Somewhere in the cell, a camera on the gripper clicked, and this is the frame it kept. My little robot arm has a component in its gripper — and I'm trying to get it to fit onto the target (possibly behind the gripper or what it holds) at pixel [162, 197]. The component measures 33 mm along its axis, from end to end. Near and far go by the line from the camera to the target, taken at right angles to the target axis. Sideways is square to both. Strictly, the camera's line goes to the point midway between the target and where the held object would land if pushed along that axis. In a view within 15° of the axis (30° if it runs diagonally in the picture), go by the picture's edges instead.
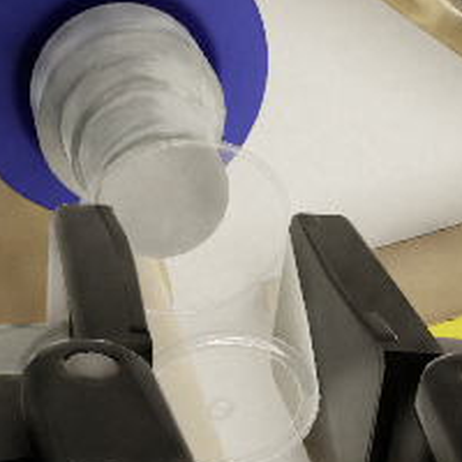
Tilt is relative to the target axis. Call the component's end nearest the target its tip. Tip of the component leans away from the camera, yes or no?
No
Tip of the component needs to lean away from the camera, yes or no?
Yes
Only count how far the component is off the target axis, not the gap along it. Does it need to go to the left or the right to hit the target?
left
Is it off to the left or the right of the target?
right
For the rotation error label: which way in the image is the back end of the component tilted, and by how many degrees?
Left, 6°
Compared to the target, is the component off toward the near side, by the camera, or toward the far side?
Toward the far side, 2.9 mm.
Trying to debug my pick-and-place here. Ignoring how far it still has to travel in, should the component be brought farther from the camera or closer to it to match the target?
Closer
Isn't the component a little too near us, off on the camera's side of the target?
No
